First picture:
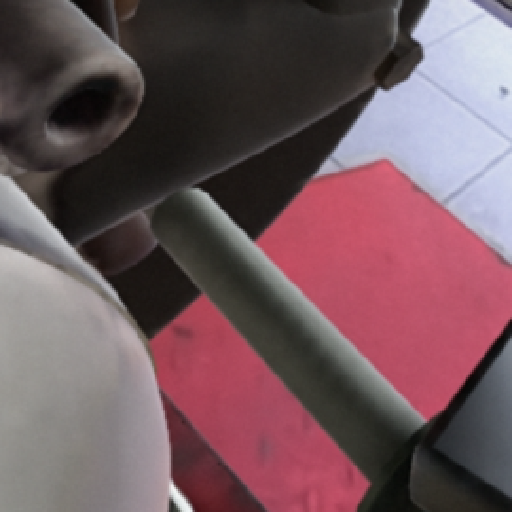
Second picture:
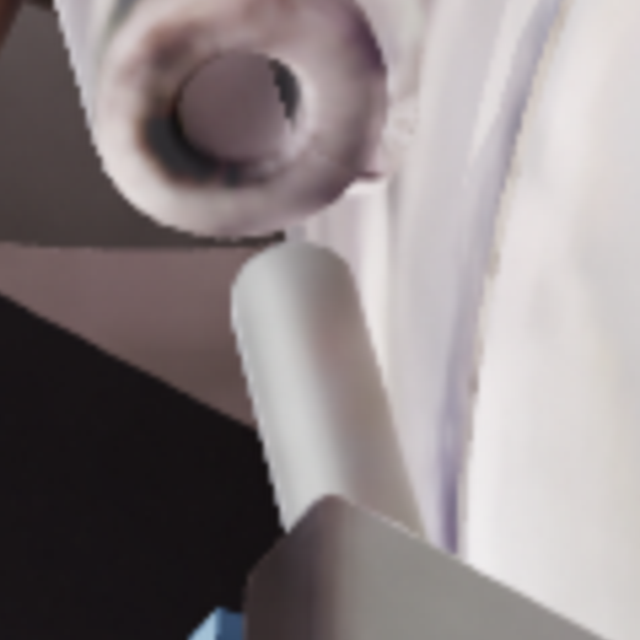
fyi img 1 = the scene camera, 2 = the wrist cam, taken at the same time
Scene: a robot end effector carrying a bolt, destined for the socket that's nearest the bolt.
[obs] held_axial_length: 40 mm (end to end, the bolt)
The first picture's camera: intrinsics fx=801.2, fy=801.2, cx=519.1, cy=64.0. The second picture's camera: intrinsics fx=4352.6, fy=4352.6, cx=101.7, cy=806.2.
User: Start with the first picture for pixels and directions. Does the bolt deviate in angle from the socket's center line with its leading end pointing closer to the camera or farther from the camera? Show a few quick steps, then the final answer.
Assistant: If it were straight, the bolt would be seen about 59° from end-on
It's seen about 52° from end-on
Its back end leans 59 - 52 = 7° closer to the camera, so its leading end points farther from the camera
Answer: Farther

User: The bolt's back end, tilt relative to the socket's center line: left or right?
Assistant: Left
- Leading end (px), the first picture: (176,210)
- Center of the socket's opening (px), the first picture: (80,116)
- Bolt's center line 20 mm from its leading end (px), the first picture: (302,347)
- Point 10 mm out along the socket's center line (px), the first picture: (137,174)
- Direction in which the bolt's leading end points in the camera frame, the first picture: [-0.73, -0.50, 0.45]
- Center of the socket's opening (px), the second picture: (244,114)
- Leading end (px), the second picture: (290,284)
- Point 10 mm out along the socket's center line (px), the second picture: (275,216)
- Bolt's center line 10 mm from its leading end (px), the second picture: (327,423)
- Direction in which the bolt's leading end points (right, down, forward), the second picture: [-0.14, -0.71, 0.69]
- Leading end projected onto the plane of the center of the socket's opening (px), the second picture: (239,116)
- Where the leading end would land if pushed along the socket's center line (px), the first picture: (81,114)

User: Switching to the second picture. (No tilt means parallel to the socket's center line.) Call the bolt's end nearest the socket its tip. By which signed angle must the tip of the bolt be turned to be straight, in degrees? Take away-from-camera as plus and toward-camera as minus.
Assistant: +7°
